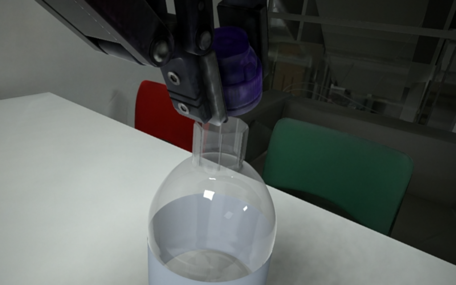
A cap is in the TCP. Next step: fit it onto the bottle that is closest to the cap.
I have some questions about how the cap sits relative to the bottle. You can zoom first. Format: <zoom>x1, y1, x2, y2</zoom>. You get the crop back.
<zoom>140, 10, 280, 150</zoom>
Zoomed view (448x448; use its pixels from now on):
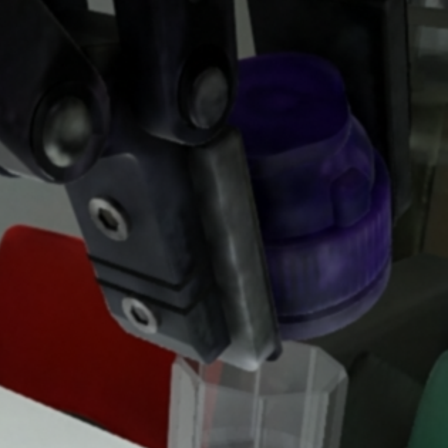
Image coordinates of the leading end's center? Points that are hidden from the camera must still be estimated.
(284, 267)
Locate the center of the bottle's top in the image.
(262, 364)
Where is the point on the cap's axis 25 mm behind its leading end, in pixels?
(271, 124)
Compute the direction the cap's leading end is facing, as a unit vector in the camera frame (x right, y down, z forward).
[0.07, 0.63, 0.77]
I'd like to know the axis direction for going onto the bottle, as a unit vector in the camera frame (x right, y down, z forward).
[-0.09, 0.90, 0.42]
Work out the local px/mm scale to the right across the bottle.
6.5
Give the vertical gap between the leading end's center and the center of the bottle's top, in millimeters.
14 mm
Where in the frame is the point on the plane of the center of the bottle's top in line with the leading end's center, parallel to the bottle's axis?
(276, 350)
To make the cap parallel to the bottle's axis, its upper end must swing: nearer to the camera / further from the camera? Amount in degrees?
further, 26 degrees
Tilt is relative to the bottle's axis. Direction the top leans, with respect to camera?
Toward the camera.
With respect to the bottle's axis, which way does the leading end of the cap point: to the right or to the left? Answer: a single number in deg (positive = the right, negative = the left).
8
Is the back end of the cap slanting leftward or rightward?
It slants leftward.
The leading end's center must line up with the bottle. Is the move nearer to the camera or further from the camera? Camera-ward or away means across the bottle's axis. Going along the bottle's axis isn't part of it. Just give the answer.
nearer
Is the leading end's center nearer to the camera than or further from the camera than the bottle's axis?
further
